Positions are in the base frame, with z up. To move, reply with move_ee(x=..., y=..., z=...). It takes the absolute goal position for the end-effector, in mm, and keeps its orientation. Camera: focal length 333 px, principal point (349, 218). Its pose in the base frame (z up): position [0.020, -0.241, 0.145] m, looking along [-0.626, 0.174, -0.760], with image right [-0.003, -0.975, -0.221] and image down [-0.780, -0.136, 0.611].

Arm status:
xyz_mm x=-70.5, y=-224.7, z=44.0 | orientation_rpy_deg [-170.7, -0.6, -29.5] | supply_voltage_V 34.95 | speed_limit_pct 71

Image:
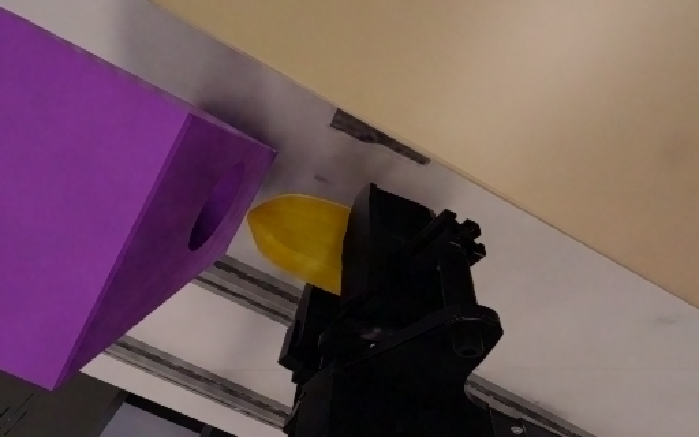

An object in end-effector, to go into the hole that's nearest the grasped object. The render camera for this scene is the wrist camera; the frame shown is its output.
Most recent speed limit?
71%
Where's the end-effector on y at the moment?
-224.7
